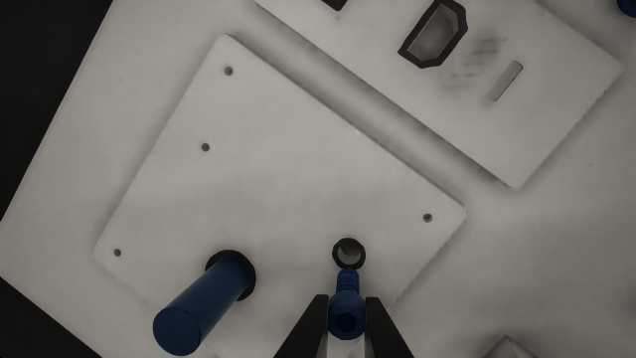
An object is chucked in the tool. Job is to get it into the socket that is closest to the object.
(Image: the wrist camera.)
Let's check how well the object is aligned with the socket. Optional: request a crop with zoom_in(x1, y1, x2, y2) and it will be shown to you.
zoom_in(300, 220, 420, 340)
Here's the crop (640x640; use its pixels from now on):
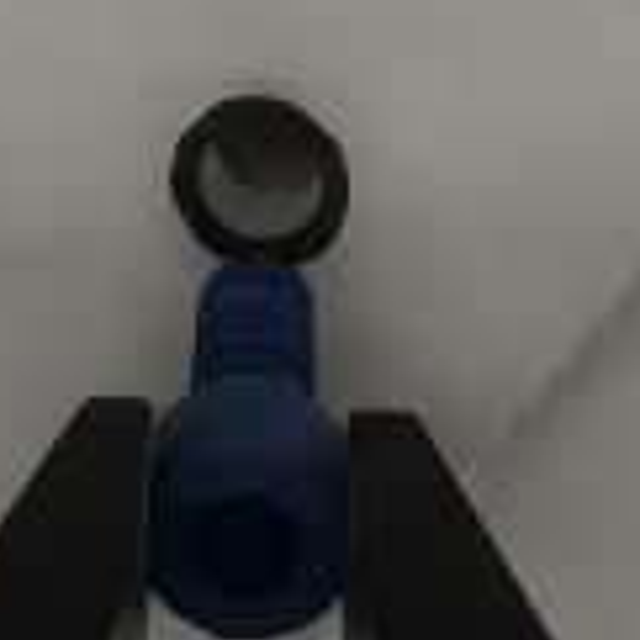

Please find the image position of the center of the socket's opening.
[259, 184]

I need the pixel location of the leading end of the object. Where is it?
[255, 304]

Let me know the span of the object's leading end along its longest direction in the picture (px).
117 px

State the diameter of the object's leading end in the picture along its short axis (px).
104 px

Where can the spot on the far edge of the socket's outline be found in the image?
[244, 241]

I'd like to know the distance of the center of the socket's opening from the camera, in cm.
15.2 cm

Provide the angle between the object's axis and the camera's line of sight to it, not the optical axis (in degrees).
29°

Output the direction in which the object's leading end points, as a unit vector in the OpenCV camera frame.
[0.10, -0.25, 0.96]

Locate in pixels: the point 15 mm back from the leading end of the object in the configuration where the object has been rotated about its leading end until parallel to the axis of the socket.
[232, 399]

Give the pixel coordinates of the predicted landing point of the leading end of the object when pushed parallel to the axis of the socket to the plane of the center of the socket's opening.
[259, 289]

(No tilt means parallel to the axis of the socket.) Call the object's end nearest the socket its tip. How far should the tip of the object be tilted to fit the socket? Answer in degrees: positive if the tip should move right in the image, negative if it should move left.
+5°

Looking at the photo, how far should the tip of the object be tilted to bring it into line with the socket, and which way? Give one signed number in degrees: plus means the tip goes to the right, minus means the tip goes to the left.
5°

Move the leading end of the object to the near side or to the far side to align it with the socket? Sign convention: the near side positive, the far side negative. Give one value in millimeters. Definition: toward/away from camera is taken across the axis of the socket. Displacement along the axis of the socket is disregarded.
8

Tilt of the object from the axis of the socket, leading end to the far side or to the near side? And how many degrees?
near side, 4°
